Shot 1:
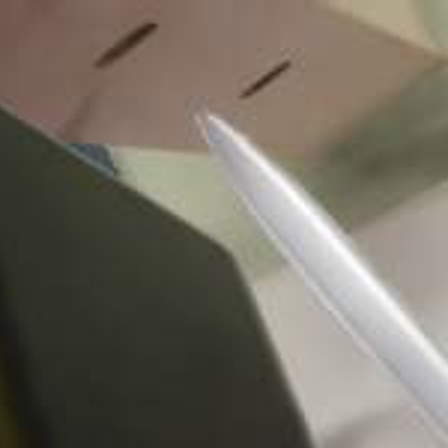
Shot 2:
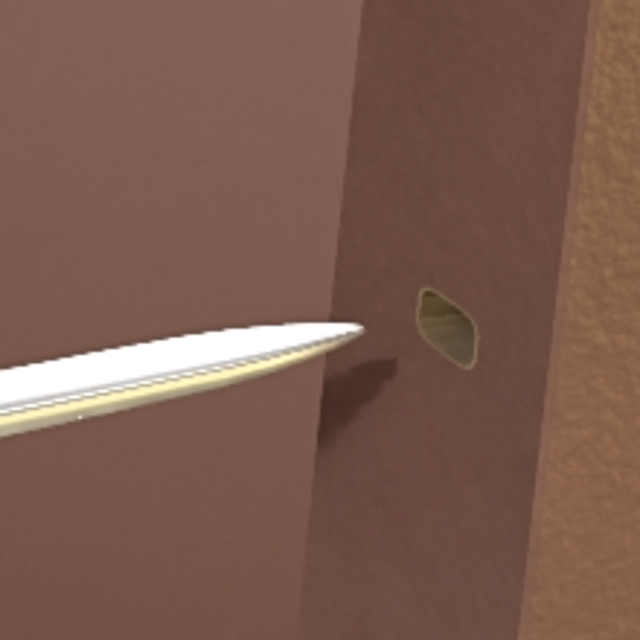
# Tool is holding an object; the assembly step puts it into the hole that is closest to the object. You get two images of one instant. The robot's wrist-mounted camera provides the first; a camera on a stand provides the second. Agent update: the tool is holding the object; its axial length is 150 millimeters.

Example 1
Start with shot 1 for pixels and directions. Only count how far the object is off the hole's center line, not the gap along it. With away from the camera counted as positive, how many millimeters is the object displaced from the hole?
-3 mm

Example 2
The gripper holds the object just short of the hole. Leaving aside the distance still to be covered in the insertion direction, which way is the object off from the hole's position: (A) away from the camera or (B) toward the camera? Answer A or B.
B

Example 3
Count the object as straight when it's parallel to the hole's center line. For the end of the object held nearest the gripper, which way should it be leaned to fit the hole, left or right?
left

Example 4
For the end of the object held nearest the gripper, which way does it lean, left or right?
right

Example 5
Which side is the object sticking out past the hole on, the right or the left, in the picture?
right

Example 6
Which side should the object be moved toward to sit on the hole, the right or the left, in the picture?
left

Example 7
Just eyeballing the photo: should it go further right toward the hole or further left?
It should go further left.

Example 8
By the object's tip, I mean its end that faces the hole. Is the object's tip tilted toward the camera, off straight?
No.

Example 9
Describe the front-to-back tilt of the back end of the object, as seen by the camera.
Leaning toward the camera

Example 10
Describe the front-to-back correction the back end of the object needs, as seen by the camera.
Leaning away from the camera
